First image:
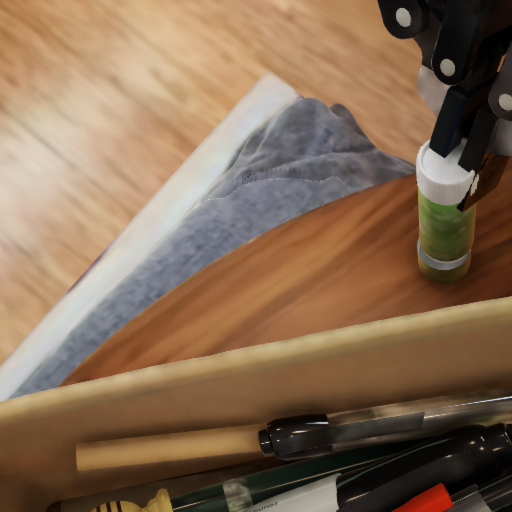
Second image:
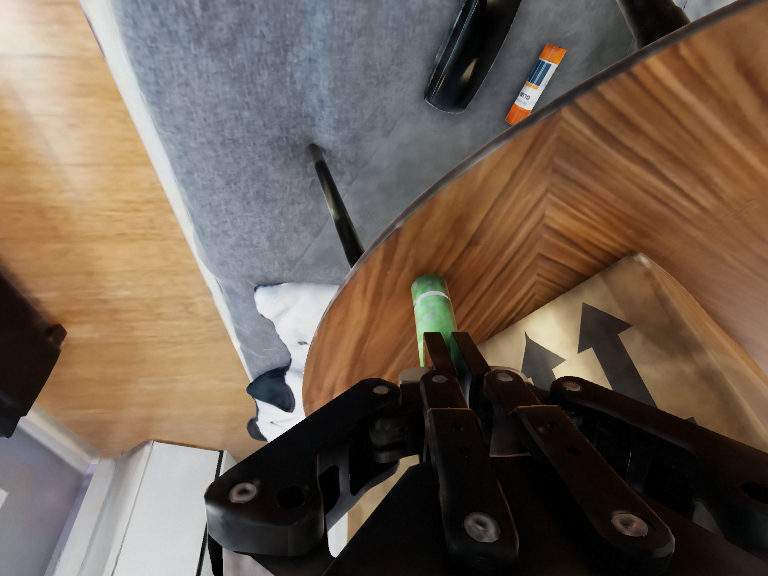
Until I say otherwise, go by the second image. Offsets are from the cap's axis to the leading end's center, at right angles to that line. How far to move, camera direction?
1.5 mm away from the camera.
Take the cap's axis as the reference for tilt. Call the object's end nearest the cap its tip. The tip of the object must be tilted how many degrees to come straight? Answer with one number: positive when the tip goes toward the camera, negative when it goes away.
+4°
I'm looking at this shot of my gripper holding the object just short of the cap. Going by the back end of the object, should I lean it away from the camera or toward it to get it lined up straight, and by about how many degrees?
Away from the camera, 4°
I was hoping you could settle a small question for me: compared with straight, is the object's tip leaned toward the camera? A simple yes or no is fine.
No
